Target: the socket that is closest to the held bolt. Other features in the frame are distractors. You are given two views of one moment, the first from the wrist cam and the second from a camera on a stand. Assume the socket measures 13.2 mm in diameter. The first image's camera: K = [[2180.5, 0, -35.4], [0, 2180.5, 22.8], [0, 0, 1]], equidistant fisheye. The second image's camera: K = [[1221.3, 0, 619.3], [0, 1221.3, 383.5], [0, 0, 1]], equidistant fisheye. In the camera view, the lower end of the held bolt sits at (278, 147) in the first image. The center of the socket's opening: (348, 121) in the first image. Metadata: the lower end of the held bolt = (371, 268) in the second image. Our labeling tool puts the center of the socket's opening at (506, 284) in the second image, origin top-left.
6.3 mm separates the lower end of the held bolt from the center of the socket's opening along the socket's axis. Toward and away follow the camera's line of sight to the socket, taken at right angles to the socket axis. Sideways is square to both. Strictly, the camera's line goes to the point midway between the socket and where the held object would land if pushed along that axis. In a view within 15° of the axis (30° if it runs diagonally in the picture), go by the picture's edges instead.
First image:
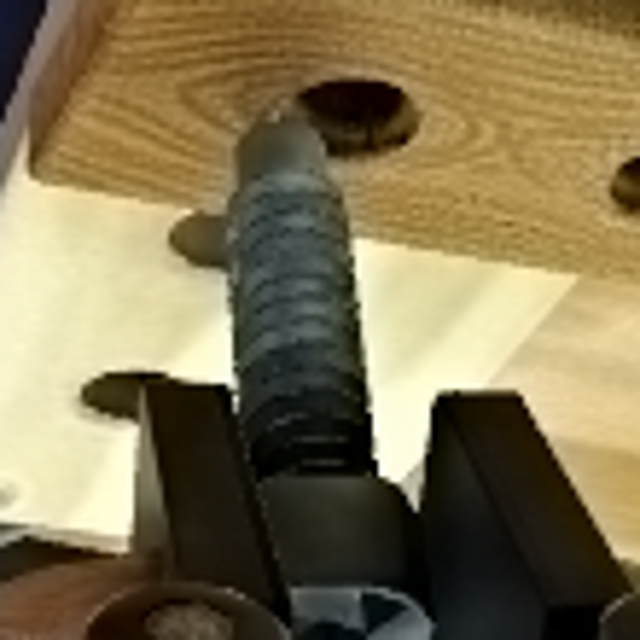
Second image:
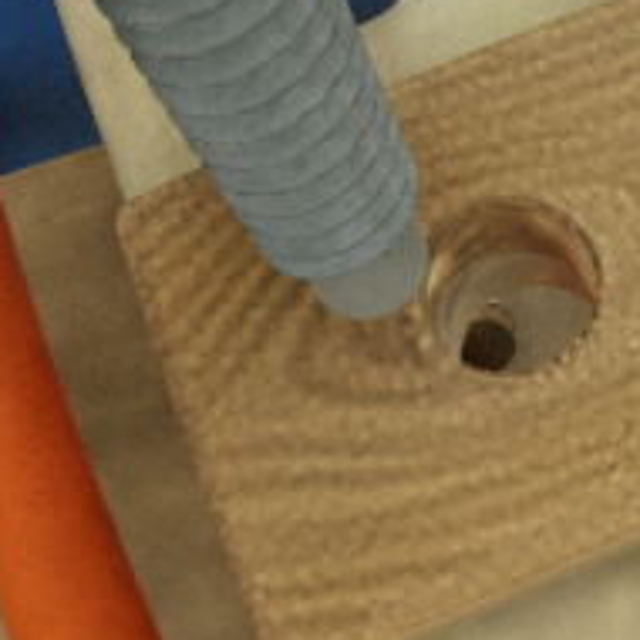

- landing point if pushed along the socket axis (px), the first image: (276, 91)
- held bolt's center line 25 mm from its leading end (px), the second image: (246, 39)
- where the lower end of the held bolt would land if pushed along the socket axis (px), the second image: (387, 299)
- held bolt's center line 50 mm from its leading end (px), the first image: (321, 619)
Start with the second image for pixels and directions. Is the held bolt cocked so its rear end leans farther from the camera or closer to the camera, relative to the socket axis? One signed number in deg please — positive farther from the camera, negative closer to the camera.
10
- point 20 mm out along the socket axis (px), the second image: (477, 165)
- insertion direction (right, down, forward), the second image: [0.00, 0.27, 0.96]
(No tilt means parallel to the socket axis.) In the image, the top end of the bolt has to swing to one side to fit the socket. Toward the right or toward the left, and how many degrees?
Toward the right, 2°
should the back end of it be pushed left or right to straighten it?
right
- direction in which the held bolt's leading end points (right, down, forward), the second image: [0.09, 0.40, 0.91]
